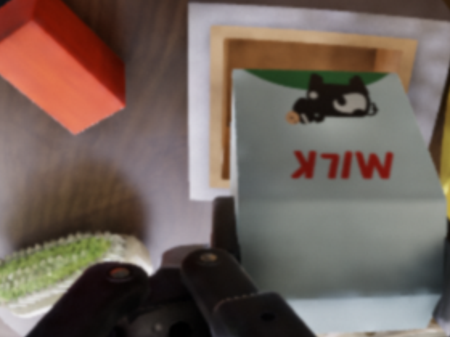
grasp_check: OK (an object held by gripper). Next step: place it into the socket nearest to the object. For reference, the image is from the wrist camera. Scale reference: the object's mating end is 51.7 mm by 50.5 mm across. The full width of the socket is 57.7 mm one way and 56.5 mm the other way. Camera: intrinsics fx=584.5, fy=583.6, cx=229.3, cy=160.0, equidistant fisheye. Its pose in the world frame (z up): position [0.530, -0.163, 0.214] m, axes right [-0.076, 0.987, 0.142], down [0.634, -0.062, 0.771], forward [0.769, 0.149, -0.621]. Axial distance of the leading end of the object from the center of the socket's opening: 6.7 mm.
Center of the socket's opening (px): (306, 118)
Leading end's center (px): (308, 132)
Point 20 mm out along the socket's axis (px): (310, 153)
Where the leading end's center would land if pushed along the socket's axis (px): (307, 121)
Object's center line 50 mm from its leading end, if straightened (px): (320, 238)
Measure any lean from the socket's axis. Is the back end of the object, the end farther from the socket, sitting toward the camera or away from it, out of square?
Away from it
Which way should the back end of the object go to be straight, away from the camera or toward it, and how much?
Toward the camera, 7.7 degrees.
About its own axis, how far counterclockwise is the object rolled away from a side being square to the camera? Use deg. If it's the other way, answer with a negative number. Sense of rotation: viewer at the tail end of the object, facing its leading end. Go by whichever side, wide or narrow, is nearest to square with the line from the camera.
-14.2
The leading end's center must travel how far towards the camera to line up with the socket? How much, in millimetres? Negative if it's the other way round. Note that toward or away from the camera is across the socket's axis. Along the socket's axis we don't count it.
1
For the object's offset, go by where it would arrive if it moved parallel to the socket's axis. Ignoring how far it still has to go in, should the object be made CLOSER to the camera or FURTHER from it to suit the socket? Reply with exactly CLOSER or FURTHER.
CLOSER
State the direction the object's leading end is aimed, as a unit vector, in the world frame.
[0.12, 0.13, -0.98]
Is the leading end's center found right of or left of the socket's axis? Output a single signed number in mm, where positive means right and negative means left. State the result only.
0
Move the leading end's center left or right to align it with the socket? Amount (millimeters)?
0 mm
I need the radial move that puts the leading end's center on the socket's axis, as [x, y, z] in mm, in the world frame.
[-0.9, -0.3, -0.3]
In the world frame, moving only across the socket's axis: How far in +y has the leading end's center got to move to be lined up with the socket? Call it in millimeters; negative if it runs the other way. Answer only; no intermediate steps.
0
